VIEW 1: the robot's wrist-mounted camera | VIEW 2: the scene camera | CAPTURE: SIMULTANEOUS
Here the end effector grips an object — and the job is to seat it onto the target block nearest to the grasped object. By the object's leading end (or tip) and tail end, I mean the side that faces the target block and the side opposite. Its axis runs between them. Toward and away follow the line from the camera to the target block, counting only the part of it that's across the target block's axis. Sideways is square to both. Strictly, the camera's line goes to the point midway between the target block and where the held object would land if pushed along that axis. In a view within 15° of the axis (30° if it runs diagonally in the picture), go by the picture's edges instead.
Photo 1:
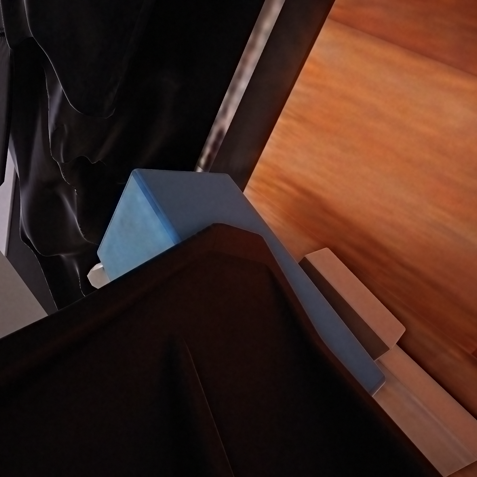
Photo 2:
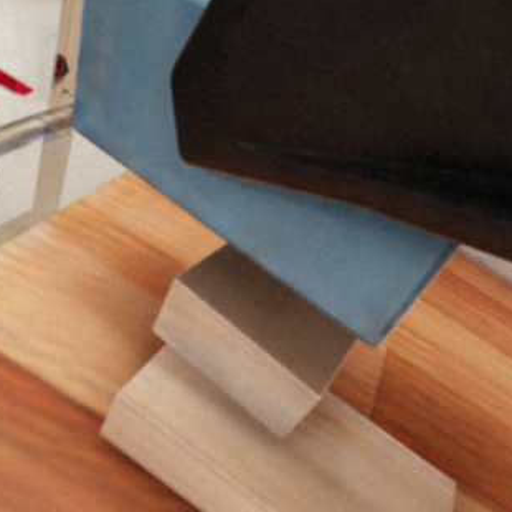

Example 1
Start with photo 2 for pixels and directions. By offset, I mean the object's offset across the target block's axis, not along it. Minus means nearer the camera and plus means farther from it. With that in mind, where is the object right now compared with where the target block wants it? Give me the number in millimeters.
+6 mm
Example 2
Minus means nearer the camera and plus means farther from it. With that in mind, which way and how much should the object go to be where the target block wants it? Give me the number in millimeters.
-6 mm
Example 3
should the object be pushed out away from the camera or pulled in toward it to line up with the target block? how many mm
pulled in toward the camera, 6 mm
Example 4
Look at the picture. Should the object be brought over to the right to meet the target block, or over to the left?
right
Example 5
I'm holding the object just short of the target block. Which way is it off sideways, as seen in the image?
Left.
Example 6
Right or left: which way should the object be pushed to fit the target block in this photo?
It should be pushed to the right.
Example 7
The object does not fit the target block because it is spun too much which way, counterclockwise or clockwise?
clockwise
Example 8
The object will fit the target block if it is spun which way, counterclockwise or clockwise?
counterclockwise
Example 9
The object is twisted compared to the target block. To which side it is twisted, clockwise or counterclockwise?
Clockwise
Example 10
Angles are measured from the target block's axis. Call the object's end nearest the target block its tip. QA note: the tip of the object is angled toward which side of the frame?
Right
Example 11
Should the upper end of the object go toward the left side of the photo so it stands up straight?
No
